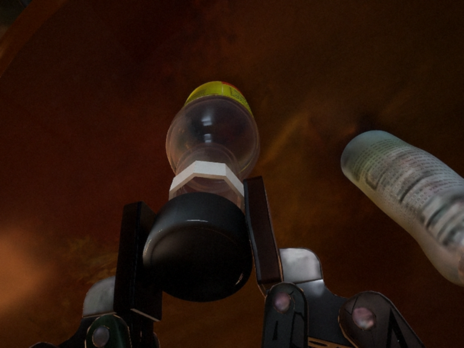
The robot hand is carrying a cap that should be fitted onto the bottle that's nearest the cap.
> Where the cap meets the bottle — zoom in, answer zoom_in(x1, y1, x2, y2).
zoom_in(100, 130, 280, 310)
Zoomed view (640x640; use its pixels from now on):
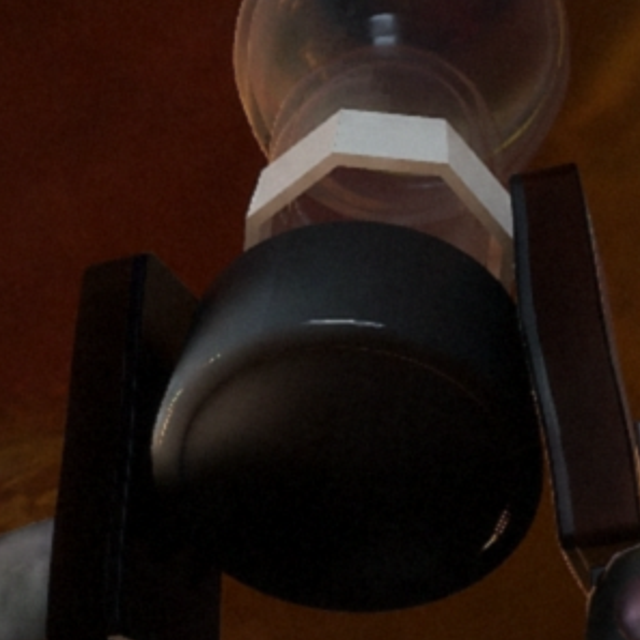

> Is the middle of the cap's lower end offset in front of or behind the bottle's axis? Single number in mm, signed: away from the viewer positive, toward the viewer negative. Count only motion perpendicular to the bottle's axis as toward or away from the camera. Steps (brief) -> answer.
Leading end at x=361, y=361, bottle at x=376, y=282
Gap along the axis ≈ 4.7 mm
Pushed straight on, it lands at x=364, y=338
Its miss has a component of 57.0 px away from the viewer
Scale that way ≈ 8.49 px/mm
Offset = 57.0 / 8.49 = 6.7 mm
Answer: 6.7

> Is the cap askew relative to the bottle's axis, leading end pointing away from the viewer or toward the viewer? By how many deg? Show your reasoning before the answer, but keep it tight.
If it were straight, the cap would be seen about 30° from end-on
It's seen about 39° from end-on
Its back end leans 39 - 30 = 9° away from the viewer, so its leading end points toward the viewer
Answer: 9° toward

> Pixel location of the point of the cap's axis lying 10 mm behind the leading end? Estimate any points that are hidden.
x=353, y=427

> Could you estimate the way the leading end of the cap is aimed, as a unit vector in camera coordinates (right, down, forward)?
[0.00, -0.49, 0.87]

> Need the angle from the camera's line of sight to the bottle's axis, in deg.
27

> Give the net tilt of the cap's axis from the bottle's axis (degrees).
9
